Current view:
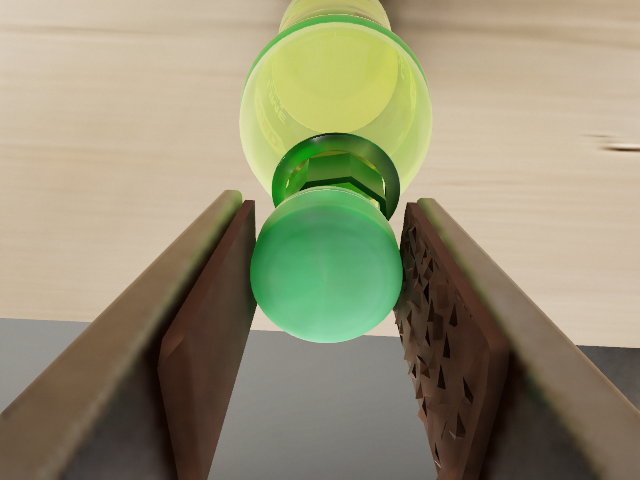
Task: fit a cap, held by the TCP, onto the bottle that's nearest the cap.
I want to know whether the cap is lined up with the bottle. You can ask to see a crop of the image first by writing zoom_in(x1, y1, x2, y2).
zoom_in(220, 120, 440, 340)
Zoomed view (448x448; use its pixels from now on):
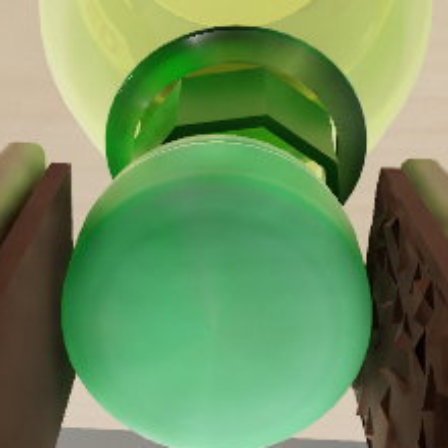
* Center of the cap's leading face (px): (217, 263)
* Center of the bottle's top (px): (236, 211)
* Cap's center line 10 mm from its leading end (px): (216, 306)
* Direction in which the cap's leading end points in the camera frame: [0.03, -0.39, 0.92]
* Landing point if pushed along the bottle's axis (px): (218, 235)
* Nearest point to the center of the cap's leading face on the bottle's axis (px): (236, 239)
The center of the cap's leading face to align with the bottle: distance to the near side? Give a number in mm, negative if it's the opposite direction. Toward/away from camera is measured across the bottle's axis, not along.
3.3
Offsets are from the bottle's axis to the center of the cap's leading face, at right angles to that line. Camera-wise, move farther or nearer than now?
Nearer
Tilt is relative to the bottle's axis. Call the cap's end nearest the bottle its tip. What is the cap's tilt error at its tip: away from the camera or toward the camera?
The tip is off by 13° away from the camera.
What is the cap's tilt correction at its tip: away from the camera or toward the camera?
The tip needs 13° toward the camera.
